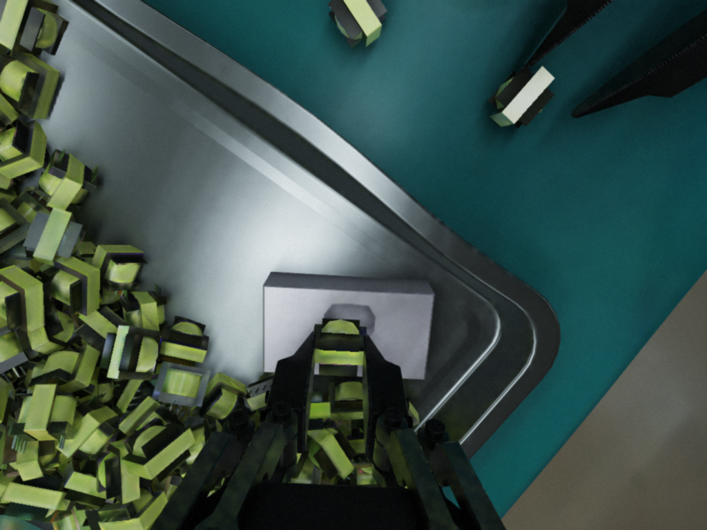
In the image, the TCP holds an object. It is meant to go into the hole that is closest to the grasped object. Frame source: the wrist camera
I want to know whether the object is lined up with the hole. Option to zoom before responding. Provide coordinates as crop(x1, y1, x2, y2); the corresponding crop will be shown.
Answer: crop(280, 250, 390, 360)
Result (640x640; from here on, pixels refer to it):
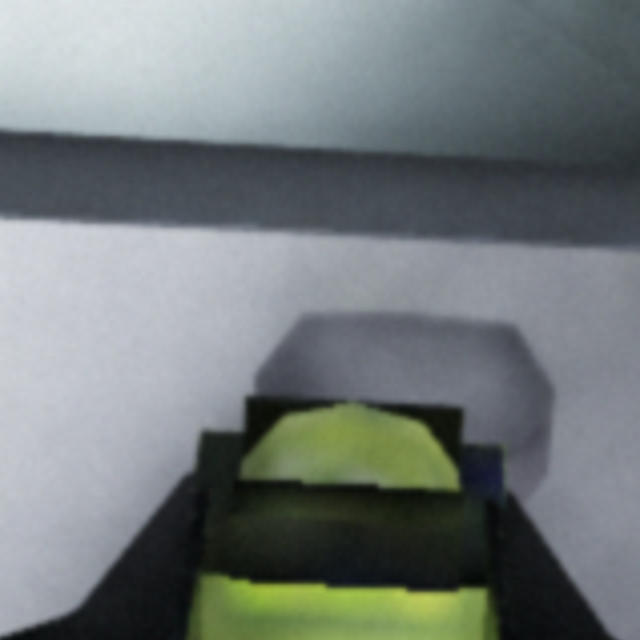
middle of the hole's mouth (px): [402, 424]
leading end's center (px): [350, 476]
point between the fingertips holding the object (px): [347, 497]
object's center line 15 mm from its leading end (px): [343, 592]
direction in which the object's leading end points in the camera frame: [0.01, -0.45, 0.89]
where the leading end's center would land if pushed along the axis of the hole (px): [353, 417]
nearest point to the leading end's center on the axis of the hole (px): [402, 483]
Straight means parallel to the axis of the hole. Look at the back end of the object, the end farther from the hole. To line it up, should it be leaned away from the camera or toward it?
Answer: Toward it
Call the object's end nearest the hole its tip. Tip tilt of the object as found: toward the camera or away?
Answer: As found, the tip is tilted 10° toward the camera.
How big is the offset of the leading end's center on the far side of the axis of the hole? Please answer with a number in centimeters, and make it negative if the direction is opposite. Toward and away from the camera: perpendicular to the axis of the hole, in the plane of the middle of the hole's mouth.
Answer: -0.1
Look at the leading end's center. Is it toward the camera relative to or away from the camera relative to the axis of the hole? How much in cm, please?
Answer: toward, 0.1 cm
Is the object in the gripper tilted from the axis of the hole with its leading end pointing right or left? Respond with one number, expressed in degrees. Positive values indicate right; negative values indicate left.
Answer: 1
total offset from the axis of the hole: 0.4 cm
